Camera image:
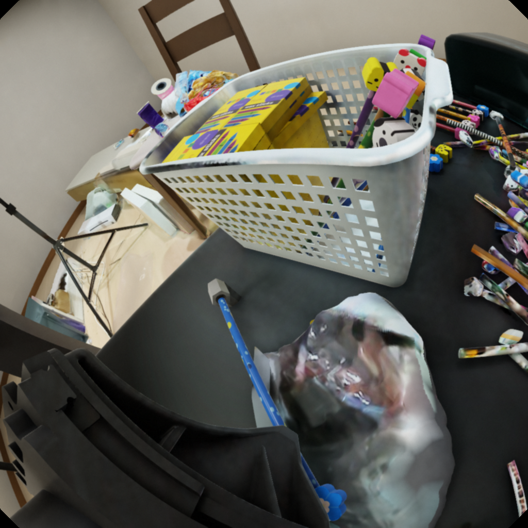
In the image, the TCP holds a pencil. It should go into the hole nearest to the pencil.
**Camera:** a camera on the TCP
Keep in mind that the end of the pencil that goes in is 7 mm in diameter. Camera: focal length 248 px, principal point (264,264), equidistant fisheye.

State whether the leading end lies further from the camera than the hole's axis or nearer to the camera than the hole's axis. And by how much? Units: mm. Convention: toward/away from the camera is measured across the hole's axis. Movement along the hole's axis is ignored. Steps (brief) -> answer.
Leading end at (221,300), hole at (221,299)
Gap along the axis ≈ 2.1 mm
Pushed straight in, it lands at (221,299)
Its miss has a component of 0.0 px further from the camera
Scale that way ≈ 0.89 px/mm
Offset = 0.0 / 0.89 = 0.0 mm
Final answer: 0.0 mm

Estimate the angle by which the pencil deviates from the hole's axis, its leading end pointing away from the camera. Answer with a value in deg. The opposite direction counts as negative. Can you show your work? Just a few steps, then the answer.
Leading end at (221,300)
50 mm back along its center line: (237,338)
If it were straight, that would be at (236,333)
The difference has a component of 5.0 px further from the camera
At about 0.94 px/mm, that's 5.0 / 0.94 = 5.3 mm
Its back end leans asin(5.3 / 50) = 6° that way, so its leading end points nearer to the camera
Final answer: -6
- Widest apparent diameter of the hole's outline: 11 px
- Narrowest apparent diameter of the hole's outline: 9 px
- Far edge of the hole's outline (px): (223,303)
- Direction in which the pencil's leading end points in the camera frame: [-0.38, -0.48, 0.79]
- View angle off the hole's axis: 34°
